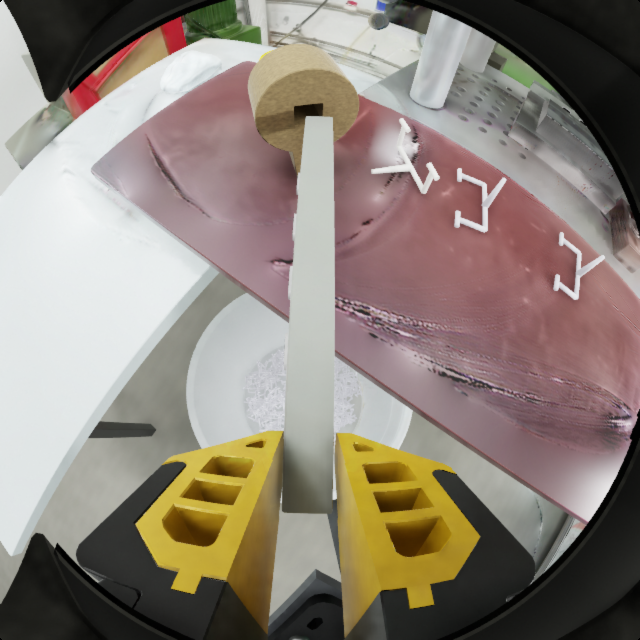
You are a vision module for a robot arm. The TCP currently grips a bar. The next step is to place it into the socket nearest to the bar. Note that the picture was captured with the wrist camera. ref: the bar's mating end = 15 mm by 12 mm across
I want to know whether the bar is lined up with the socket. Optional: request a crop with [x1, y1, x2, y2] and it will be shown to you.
[280, 90, 380, 190]
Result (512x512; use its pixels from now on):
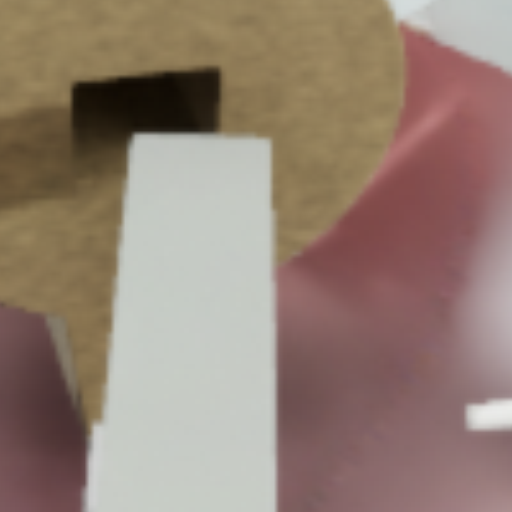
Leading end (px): (199, 176)
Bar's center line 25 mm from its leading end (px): (194, 304)
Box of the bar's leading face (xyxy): [131, 130, 271, 221]
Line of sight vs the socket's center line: 36 deg
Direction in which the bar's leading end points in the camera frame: [0.02, -0.93, 0.37]
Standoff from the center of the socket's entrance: 13.0 mm
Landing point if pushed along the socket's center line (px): (171, 116)
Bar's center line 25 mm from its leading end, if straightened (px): (261, 312)

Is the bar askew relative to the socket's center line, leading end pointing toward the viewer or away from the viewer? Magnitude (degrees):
Away, 9 deg

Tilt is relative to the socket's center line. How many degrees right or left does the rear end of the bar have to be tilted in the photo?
14° right.

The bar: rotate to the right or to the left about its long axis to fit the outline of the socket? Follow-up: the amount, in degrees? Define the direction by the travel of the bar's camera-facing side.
0 deg

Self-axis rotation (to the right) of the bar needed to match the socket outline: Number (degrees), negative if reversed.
0

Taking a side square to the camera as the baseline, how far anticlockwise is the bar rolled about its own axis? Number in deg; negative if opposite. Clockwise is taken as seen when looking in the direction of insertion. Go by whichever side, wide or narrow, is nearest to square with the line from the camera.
0

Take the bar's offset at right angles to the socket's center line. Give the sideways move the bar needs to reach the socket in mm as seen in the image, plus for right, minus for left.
-3.0 mm
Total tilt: 16 deg
